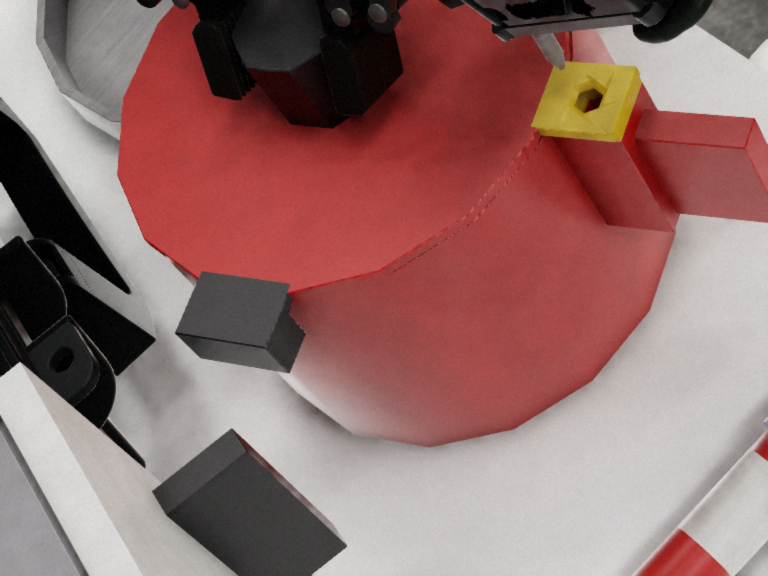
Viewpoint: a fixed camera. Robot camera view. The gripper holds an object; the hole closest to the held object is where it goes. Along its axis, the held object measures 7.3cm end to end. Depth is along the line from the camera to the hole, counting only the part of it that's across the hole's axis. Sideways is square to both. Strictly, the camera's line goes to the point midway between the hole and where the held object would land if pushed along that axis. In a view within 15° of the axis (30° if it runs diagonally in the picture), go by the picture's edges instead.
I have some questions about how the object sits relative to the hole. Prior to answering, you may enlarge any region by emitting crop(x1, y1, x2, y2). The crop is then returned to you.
crop(540, 10, 650, 120)
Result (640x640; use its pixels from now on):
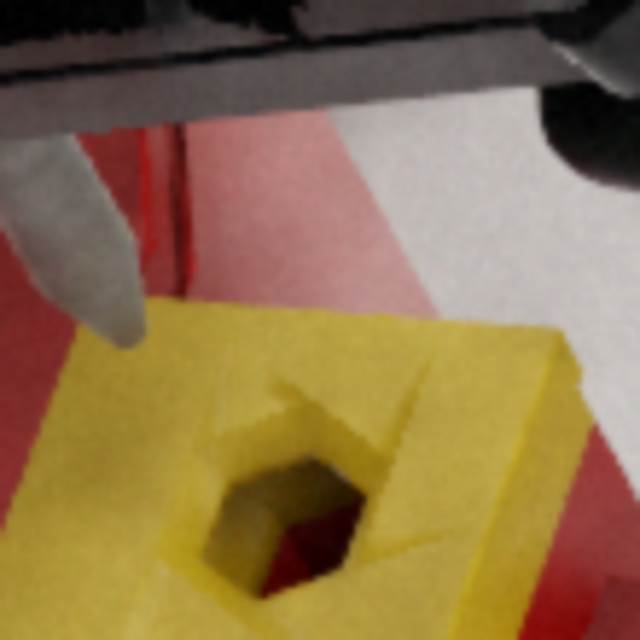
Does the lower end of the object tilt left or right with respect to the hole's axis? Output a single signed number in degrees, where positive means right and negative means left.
0
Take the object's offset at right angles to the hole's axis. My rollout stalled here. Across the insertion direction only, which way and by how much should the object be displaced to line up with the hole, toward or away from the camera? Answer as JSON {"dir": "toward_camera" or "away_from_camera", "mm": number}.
{"dir": "toward_camera", "mm": 3.5}
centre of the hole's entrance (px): (272, 508)
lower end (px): (130, 336)
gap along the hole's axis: 8.5 mm
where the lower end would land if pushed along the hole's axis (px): (207, 464)
